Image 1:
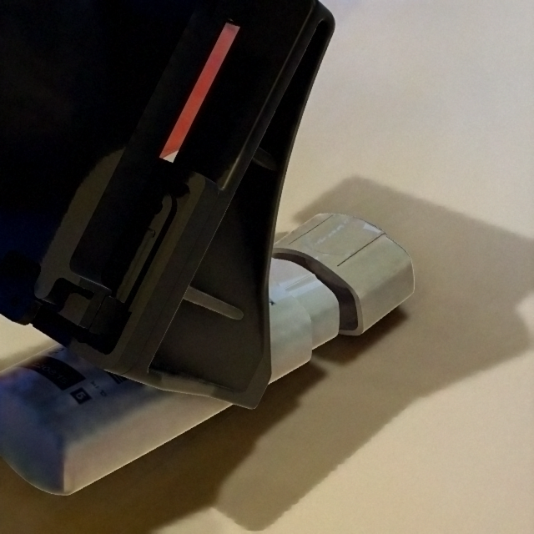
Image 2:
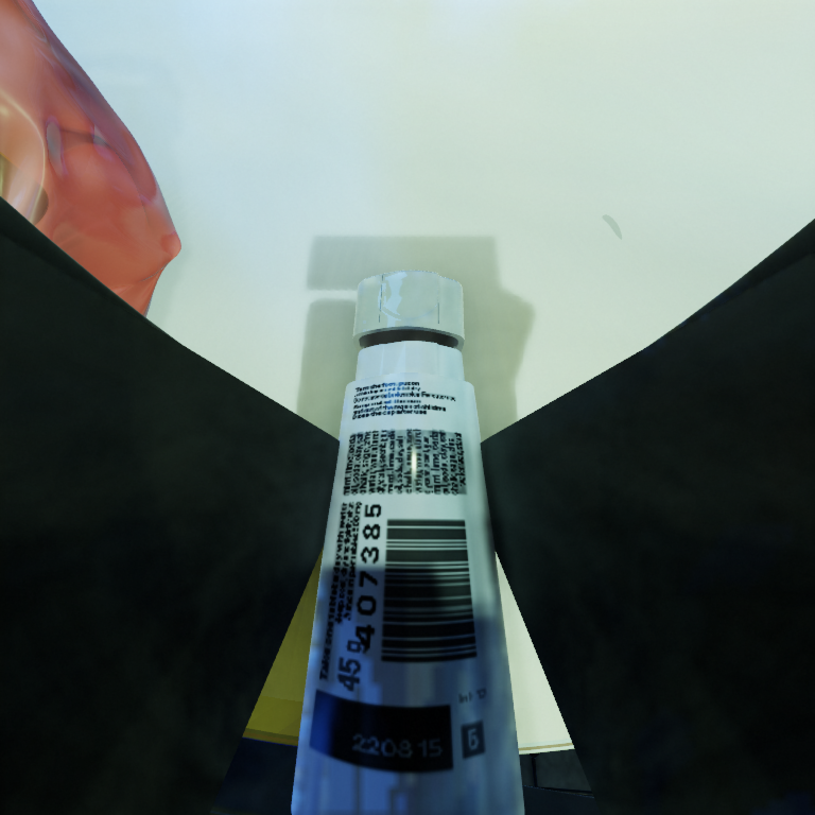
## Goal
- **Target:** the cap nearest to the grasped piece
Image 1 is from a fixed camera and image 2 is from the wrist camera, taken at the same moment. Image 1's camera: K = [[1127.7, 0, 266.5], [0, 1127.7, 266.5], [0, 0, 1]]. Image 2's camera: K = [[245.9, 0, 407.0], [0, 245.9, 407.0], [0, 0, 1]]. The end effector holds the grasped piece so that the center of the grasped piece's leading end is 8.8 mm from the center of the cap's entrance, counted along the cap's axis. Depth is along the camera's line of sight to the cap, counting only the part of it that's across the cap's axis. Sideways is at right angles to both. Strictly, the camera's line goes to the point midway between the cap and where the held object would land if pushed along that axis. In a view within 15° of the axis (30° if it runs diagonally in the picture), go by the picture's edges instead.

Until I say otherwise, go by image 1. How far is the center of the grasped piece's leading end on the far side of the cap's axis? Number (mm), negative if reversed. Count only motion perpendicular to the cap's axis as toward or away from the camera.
-3

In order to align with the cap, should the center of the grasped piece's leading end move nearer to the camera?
No

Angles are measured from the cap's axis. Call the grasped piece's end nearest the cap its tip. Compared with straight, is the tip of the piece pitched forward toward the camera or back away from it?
The tip is pitched back away from the camera.

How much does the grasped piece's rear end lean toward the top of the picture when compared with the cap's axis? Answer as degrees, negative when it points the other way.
7
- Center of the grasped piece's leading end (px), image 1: [294, 296]
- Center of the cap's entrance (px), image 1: [312, 290]
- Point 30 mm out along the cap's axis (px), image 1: [248, 338]
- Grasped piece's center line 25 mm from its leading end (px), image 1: [238, 325]
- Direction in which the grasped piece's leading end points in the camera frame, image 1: [0.71, -0.34, 0.62]
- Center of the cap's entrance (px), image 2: [408, 347]
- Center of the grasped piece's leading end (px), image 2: [410, 362]
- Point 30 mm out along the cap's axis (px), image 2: [407, 416]
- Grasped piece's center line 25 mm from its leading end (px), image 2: [409, 420]
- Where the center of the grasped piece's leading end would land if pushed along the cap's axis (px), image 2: [410, 343]
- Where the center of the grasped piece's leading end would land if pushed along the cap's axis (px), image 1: [312, 283]
